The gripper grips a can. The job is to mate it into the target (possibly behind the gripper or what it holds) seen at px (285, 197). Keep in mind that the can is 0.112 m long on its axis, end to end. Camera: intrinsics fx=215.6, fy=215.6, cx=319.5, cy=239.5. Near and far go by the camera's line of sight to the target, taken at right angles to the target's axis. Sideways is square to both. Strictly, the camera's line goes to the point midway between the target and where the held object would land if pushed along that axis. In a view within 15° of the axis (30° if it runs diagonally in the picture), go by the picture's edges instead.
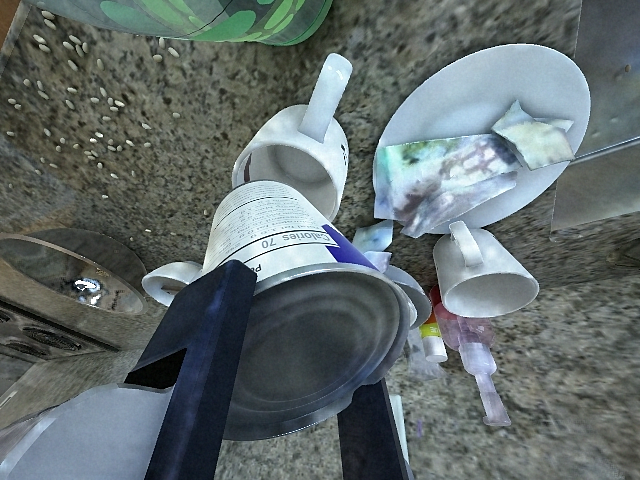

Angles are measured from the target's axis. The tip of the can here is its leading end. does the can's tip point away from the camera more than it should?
yes
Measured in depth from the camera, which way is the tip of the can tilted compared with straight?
Away from the camera
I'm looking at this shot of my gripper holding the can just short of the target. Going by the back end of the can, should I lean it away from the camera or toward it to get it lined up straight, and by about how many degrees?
Away from the camera, 26°
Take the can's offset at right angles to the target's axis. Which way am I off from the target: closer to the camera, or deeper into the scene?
Deeper into the scene.
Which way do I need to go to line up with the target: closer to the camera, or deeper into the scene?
Closer to the camera.
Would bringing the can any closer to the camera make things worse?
No
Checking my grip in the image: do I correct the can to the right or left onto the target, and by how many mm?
Right, 2.0 mm
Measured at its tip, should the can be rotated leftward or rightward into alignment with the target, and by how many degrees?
Rightward, 16°
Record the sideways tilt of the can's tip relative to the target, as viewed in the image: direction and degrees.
Left, 16°
